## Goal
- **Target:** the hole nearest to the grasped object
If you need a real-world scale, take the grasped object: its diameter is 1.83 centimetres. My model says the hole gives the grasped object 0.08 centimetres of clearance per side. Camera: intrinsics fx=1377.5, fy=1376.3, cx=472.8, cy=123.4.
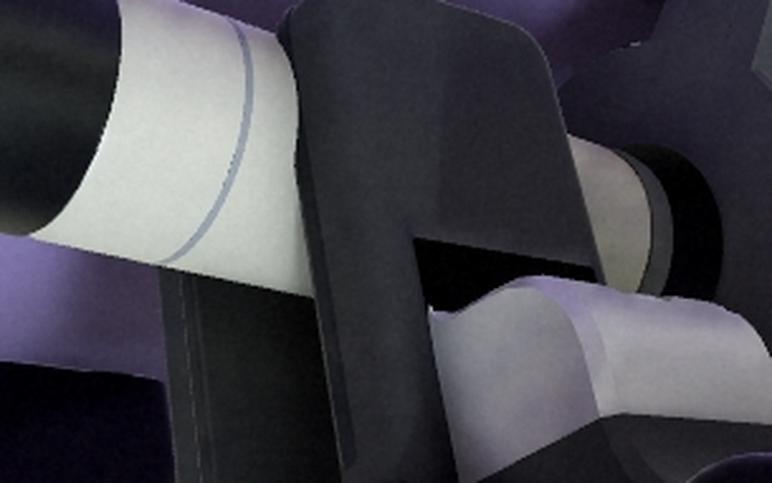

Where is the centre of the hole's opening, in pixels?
x=631, y=255
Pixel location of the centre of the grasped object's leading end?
x=598, y=252
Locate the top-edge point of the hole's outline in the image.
x=652, y=143
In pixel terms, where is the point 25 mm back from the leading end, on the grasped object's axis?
x=372, y=190
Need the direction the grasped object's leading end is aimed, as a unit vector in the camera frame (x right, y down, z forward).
[0.75, 0.25, 0.61]
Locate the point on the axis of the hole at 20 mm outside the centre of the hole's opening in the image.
x=462, y=221
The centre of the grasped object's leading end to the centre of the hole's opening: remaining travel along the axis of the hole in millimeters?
1 mm
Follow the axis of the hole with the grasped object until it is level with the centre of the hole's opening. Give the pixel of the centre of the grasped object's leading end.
x=608, y=254
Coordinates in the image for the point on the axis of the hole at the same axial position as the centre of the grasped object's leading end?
x=620, y=253
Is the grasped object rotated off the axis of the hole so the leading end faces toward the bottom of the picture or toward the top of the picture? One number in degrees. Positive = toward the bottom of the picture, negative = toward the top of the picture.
+2.9
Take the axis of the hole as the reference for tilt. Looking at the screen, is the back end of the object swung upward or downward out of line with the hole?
upward
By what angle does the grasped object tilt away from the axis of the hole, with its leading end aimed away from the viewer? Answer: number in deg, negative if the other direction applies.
-2.9
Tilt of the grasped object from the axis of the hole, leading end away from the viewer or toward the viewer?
toward
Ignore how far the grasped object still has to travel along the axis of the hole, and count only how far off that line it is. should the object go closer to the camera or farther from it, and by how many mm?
closer to the camera, 3 mm
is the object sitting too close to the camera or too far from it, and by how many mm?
too far from the camera, 3 mm
